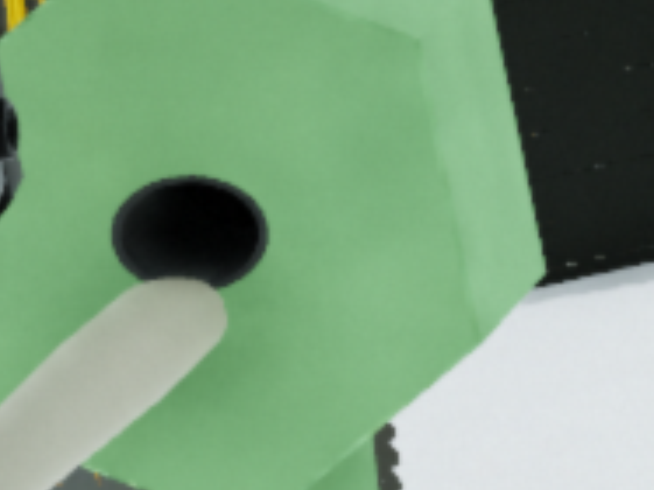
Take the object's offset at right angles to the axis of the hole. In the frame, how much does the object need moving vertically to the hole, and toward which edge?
5.6 mm, toward the top edge

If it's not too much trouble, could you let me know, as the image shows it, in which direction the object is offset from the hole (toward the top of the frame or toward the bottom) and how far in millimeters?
Toward the bottom of the frame, 5.6 mm

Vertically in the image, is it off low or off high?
Low

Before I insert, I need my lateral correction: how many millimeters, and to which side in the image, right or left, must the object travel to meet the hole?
0.8 mm, left

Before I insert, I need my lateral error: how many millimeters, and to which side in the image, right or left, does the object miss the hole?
0.8 mm, right

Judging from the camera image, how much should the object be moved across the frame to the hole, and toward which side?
0.8 mm toward the left
